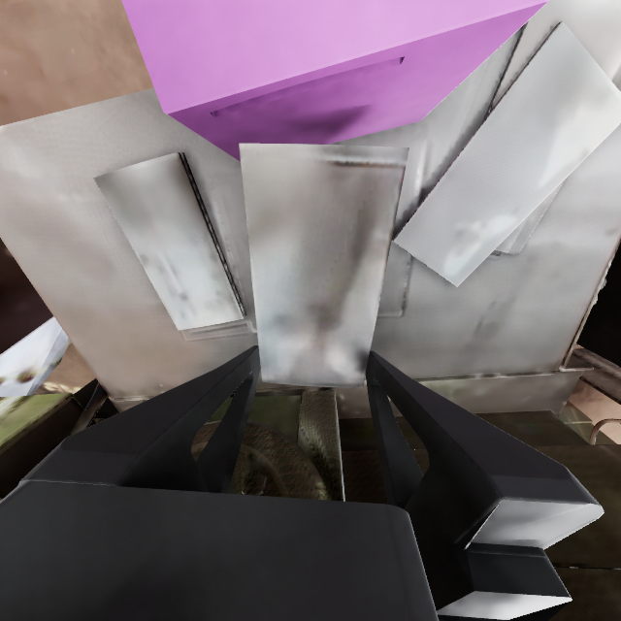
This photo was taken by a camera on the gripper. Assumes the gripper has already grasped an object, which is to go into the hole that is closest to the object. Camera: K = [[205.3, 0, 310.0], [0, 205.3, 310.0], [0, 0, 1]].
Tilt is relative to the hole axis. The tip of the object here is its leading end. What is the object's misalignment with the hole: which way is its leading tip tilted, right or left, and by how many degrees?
Right, 13 degrees
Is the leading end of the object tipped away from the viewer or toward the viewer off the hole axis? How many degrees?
0 degrees
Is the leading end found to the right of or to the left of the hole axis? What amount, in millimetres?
4.2 mm right
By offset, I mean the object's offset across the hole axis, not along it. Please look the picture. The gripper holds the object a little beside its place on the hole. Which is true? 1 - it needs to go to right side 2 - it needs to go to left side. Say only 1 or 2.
2
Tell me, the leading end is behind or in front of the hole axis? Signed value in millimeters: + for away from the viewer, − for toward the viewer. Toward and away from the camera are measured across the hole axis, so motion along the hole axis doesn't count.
4.0
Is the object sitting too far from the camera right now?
Yes
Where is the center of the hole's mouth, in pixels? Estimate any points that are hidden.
x=301, y=87
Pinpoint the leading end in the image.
x=323, y=146
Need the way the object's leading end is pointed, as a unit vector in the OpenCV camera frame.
[0.03, -0.90, -0.44]
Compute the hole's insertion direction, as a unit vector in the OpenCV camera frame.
[-0.19, -0.89, -0.41]
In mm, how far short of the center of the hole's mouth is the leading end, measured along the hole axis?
14.8 mm
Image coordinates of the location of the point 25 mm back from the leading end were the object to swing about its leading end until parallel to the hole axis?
x=333, y=221
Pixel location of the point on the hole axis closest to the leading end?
x=310, y=145
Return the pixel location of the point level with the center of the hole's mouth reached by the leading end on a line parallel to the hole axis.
x=315, y=90
